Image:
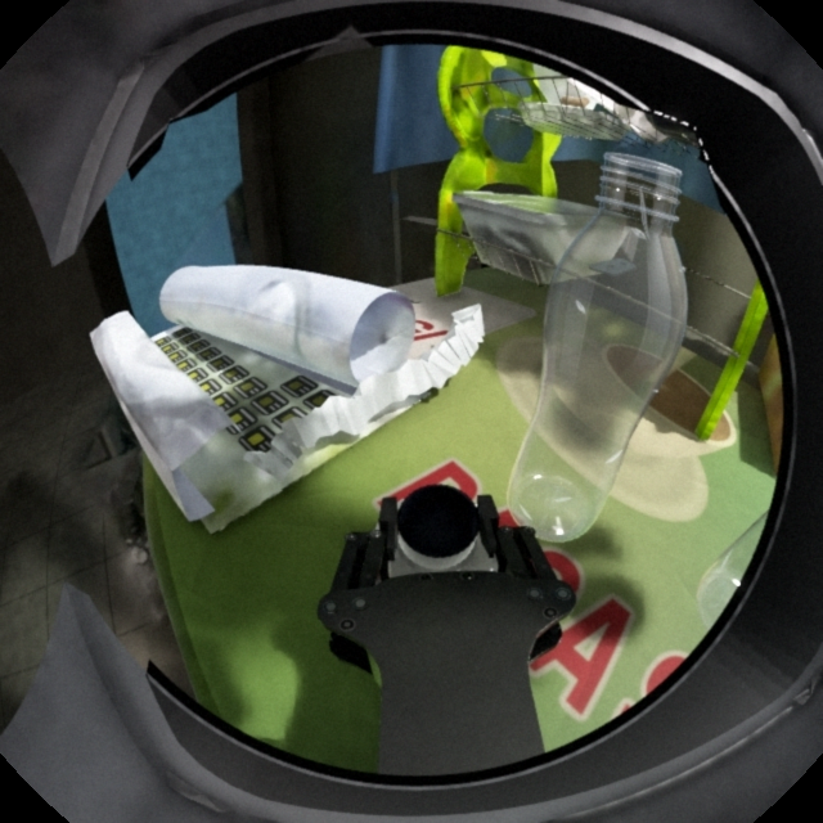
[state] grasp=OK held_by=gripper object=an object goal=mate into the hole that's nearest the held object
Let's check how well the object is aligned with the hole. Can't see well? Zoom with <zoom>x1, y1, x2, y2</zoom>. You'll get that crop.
<zoom>370, 440, 520, 590</zoom>
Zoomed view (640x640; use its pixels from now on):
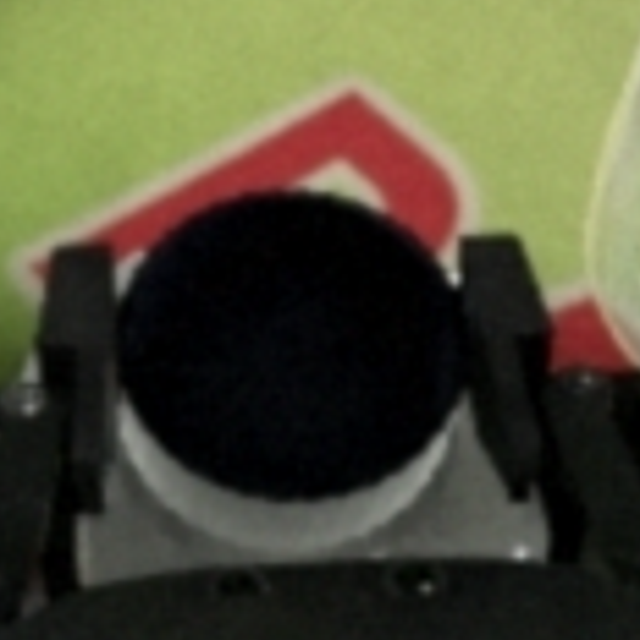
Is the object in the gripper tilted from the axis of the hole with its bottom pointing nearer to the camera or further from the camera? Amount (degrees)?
10° further
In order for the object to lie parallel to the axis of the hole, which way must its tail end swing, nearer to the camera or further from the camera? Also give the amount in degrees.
10° further
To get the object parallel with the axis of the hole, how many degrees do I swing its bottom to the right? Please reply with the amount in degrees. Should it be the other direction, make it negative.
1
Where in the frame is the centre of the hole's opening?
(283, 422)
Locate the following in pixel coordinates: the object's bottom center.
(284, 402)
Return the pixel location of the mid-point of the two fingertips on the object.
(289, 305)
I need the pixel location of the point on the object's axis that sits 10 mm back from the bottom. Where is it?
(288, 369)
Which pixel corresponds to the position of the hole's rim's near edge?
(268, 574)
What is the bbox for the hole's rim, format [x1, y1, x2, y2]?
[107, 286, 457, 574]
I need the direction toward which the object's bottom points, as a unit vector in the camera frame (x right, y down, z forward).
[0.01, 0.68, 0.74]
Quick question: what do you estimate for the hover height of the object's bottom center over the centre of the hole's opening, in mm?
5.9
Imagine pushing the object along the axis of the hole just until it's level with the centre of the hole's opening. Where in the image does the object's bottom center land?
(282, 427)
